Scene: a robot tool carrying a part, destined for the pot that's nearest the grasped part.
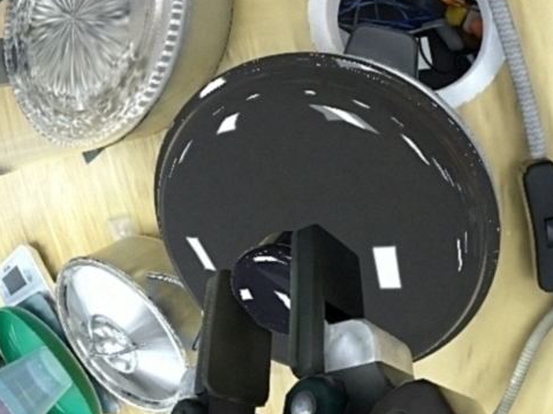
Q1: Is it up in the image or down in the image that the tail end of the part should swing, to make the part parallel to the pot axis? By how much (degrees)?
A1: up, 8°
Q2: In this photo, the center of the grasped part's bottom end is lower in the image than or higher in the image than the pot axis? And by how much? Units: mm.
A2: higher, 0.1 mm
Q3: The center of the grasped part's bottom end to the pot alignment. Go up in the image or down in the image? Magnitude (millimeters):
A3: down, 0.1 mm
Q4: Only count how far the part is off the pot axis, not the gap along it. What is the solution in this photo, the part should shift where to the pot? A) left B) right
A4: B
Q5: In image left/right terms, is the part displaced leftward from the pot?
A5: Yes
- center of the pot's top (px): (320, 235)
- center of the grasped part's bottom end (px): (309, 244)
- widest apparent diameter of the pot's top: 339 px
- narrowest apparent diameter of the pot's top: 306 px
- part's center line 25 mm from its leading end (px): (282, 289)
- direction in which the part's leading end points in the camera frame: [0.40, -0.53, 0.74]
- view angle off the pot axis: 27°
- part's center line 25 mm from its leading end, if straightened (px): (280, 278)
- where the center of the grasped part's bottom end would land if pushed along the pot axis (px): (317, 234)
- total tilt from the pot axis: 8°
